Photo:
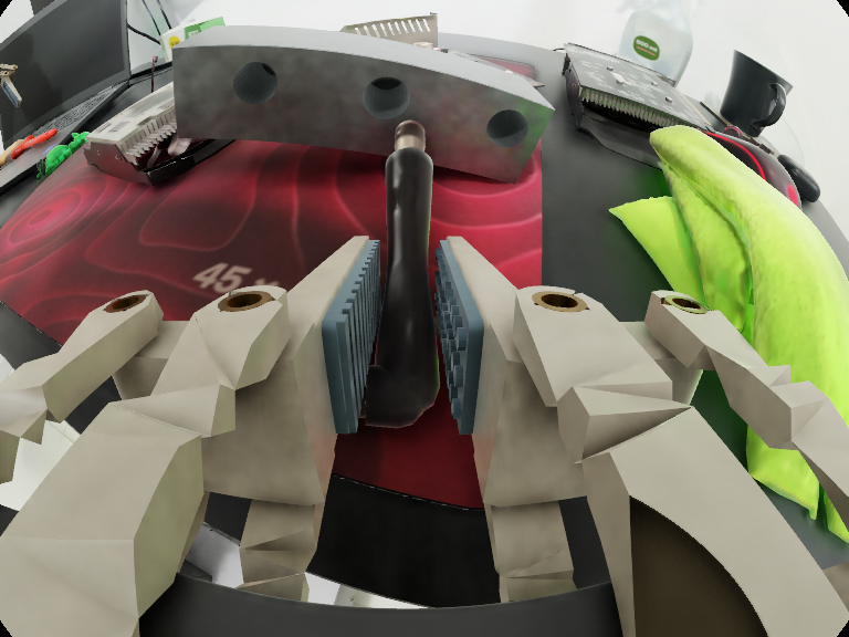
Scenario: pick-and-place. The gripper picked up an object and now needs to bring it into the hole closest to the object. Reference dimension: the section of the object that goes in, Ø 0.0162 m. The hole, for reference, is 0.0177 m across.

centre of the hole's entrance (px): (386, 98)
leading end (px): (410, 129)
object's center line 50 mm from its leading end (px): (406, 222)
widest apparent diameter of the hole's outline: 48 px
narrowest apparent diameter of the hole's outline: 42 px
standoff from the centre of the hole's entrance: 2.7 mm
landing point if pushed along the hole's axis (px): (409, 126)
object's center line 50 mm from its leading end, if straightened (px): (419, 204)

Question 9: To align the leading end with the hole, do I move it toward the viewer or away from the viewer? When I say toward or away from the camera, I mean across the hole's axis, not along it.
toward

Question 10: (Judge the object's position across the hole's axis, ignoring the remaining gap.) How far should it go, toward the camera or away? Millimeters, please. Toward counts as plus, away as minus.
+13.0 mm

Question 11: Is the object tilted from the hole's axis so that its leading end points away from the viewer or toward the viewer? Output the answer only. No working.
toward

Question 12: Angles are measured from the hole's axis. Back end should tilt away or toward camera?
toward

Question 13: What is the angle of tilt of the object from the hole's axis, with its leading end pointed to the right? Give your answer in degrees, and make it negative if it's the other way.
5

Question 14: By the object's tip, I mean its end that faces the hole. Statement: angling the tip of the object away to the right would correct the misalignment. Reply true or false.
false
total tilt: 9°
